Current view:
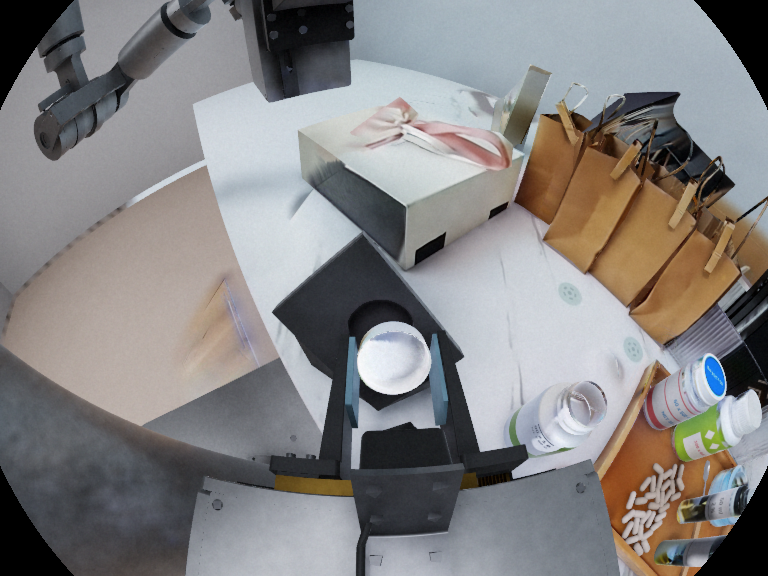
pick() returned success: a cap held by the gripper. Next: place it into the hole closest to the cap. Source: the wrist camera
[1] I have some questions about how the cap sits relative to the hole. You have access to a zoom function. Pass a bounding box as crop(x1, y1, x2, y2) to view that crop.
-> crop(300, 240, 460, 400)
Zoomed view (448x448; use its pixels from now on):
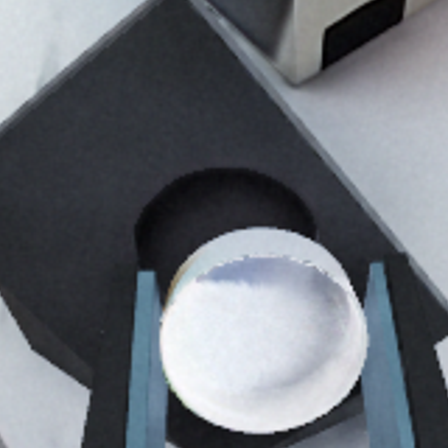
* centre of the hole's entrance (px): (225, 254)
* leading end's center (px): (260, 314)
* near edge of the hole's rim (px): (219, 167)
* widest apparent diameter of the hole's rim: 188 px
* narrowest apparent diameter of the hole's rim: 164 px
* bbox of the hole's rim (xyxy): [131, 167, 319, 331]
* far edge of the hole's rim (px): (231, 332)
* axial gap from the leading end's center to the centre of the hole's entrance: 14.6 mm
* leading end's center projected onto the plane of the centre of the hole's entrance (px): (256, 277)

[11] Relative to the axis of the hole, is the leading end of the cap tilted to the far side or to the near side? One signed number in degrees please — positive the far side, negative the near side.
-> +5

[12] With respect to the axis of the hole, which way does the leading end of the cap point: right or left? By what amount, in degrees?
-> 0°

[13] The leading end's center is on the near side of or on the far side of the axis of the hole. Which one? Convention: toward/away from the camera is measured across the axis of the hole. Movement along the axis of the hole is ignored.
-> far side

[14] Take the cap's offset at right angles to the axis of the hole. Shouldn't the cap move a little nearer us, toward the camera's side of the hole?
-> Yes
